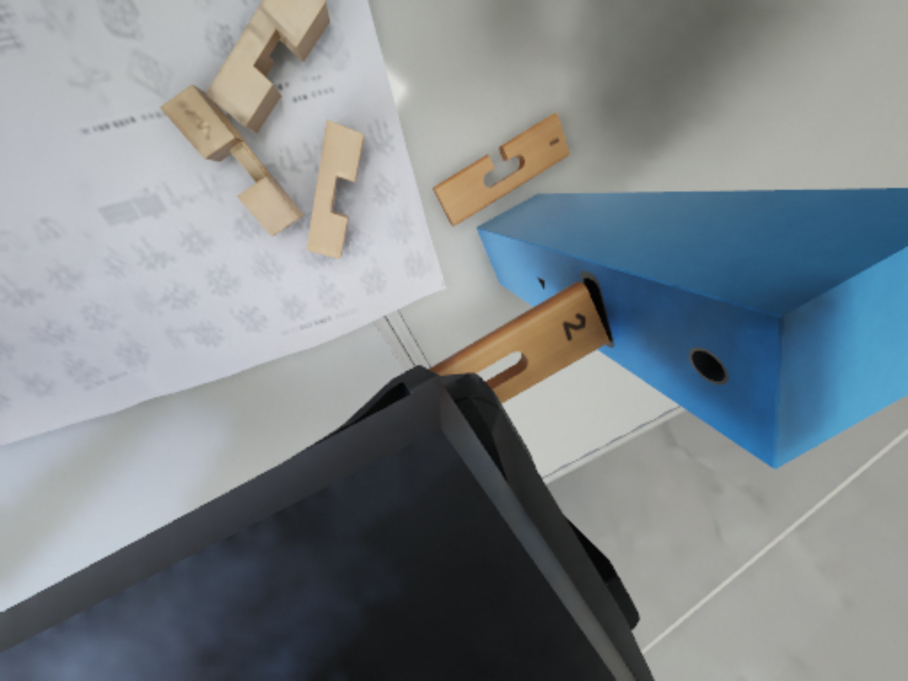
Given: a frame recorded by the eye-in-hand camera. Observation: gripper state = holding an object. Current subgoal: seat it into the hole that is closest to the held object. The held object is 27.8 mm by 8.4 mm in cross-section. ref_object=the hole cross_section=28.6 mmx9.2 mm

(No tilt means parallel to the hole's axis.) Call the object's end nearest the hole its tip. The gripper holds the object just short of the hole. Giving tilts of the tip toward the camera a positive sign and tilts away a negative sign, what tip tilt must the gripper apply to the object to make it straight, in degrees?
-4.9°
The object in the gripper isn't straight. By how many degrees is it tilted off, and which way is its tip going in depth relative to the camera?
4.9°, tip toward the camera
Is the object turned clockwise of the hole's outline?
No.
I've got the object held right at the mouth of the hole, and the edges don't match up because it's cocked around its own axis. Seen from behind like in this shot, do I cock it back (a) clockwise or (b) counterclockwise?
a
